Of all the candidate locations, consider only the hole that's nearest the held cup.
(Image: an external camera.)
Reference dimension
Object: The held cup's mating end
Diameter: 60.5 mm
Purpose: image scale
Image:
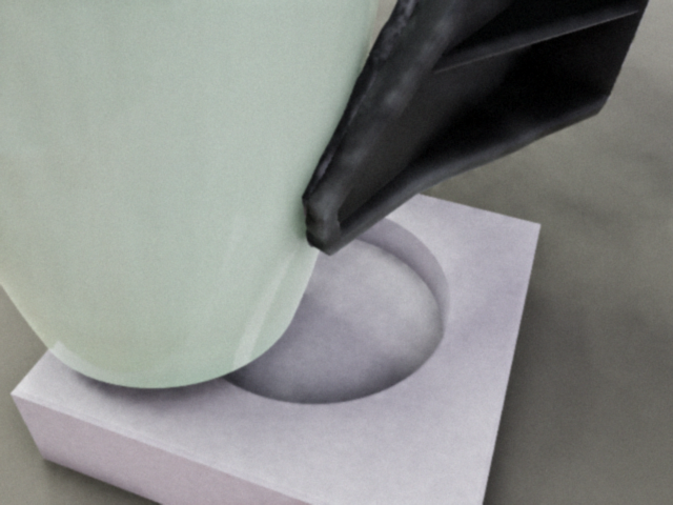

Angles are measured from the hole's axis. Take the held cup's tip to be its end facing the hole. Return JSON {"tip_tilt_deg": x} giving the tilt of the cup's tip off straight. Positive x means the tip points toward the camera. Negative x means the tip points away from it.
{"tip_tilt_deg": 4}

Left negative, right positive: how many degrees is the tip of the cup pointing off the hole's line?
-3°

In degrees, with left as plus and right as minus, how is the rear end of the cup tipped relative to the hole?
-3°

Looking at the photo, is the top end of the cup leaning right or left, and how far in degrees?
Right, 3°

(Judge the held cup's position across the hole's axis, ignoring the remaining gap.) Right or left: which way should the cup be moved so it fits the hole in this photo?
right

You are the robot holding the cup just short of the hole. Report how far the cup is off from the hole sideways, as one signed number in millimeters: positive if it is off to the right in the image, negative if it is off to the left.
-31.5 mm
